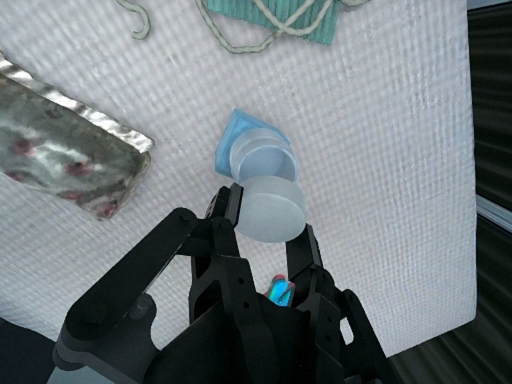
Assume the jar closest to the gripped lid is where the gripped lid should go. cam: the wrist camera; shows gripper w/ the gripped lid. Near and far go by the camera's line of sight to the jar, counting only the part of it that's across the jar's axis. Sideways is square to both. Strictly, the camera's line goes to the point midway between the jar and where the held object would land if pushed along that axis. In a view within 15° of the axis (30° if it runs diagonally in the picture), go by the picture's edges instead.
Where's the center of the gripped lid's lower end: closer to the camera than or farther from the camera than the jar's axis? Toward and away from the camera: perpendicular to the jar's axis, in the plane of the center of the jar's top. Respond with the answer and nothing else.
Farther

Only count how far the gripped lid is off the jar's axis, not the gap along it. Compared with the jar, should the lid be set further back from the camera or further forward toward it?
Further forward

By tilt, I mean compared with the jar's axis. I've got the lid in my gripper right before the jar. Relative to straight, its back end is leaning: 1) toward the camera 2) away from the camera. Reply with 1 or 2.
2

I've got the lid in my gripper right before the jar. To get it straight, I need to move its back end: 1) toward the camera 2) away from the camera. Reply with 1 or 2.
1

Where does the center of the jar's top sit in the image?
(267, 175)

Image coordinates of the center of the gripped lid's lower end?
(269, 201)

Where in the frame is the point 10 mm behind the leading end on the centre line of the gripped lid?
(268, 212)

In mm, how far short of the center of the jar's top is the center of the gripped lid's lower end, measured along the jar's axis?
10 mm

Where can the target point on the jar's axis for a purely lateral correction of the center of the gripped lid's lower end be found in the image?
(270, 181)

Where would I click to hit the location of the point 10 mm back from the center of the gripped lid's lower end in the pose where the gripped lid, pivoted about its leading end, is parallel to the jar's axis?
(272, 209)

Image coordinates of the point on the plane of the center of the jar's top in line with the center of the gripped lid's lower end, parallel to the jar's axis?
(267, 195)
